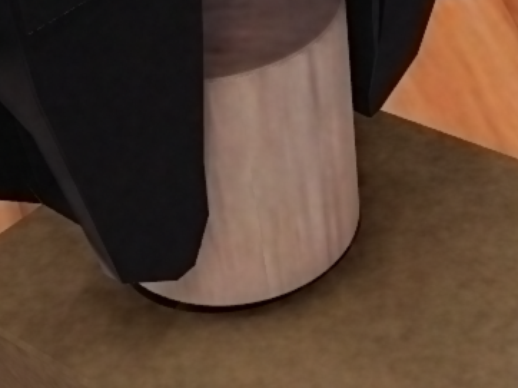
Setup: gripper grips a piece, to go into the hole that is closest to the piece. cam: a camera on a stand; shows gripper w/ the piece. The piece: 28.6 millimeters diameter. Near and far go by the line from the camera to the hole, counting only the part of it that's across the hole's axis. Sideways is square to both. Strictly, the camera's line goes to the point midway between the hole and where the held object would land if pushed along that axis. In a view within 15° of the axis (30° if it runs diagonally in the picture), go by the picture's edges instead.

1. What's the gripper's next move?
Tilt the piece's back end 5° left and 4° farther from the camera, pivoting on its leading end. Move the piece 2.9 mm farther from the camera. Then guide it straight in.
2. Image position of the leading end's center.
(237, 218)
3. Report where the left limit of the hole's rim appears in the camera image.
(118, 259)
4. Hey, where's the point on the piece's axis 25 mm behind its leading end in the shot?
(205, 38)
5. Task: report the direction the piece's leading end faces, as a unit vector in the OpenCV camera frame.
[-0.05, 0.72, 0.69]
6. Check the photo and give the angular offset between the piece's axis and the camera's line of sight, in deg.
48°
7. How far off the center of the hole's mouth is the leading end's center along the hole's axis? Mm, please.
3.7 mm
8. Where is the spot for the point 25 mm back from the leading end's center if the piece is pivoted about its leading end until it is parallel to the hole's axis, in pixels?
(183, 33)
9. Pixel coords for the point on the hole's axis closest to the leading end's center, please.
(234, 203)
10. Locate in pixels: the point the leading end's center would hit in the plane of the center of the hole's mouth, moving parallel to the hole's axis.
(243, 241)
